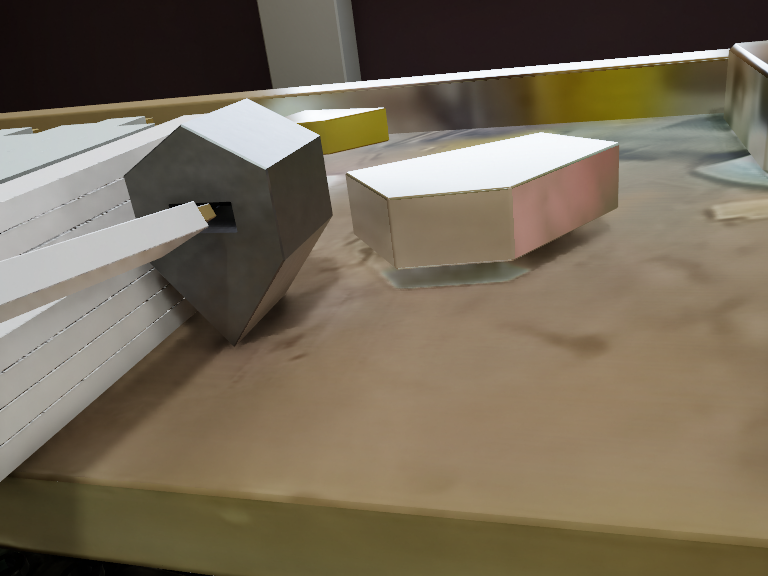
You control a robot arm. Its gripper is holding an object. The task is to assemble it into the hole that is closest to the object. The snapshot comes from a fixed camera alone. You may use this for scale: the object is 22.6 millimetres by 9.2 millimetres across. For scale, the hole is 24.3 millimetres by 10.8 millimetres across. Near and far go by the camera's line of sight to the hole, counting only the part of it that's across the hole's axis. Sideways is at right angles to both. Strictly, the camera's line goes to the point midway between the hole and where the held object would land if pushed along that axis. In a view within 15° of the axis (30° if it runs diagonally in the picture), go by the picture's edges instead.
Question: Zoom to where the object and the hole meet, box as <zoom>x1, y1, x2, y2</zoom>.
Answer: <zoom>30, 170, 330, 470</zoom>
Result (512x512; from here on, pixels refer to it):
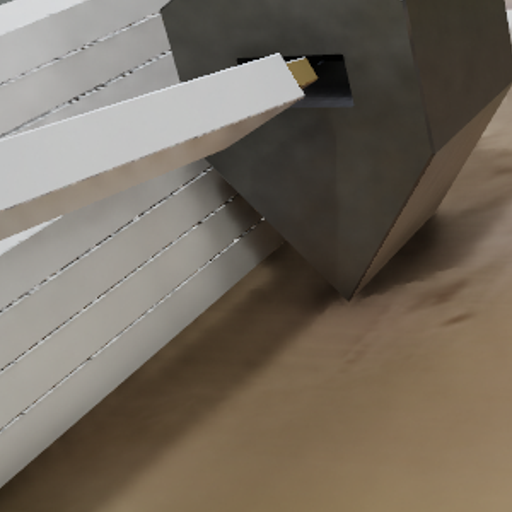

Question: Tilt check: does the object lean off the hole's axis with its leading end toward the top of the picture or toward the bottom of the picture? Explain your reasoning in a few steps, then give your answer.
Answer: Leading end at (271, 94)
50 mm back along its center line: (83, 162)
If it were straight, that would be at (103, 202)
The difference has a component of 44.2 px toward the top of the picture
At about 6.65 px/mm, that's 44.2 / 6.65 = 6.6 mm
Its rear end leans asin(6.6 / 50) = 8° that way, so its leading end points toward the bottom of the picture
=> down

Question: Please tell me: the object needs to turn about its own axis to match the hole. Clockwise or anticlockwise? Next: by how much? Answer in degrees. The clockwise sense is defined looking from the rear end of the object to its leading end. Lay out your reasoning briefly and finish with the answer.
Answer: Across its leading end, its midline runs from (265, 83) to (278, 105)
Matched to the hole, that would run from (269, 82) to (273, 106)
So it's rolled about 27° anticlockwise
=> 27 degrees clockwise

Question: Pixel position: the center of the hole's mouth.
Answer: (294, 82)

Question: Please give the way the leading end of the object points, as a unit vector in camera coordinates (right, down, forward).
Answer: [0.33, -0.29, 0.90]

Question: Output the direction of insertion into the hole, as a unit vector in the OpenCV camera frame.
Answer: [0.28, -0.42, 0.86]

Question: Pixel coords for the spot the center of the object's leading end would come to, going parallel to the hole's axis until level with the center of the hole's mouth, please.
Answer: (293, 80)

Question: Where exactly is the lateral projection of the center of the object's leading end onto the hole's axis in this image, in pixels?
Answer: (273, 96)
